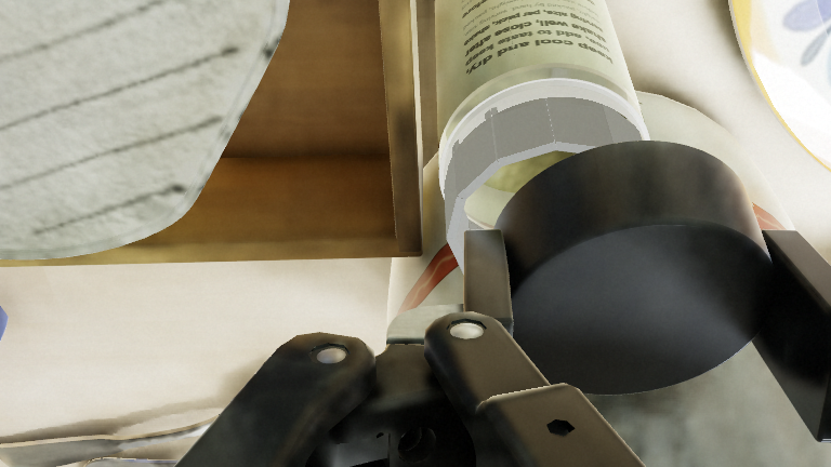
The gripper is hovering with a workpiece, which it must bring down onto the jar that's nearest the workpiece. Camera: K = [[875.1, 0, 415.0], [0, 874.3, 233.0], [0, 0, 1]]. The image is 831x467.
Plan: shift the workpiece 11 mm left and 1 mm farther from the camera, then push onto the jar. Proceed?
Not yet. Swing the workpiece's tail end 4 degrees closer to the camera, pivoting on its leading end. Then make that move, and push it straight on.
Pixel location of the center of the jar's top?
x=556, y=231
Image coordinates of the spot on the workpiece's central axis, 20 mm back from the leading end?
x=637, y=319
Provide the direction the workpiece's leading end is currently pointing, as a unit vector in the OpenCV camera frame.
[-0.02, -0.71, 0.70]
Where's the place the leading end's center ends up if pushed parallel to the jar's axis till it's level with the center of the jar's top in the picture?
x=611, y=216
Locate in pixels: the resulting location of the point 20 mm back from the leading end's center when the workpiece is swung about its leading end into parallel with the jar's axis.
x=636, y=314
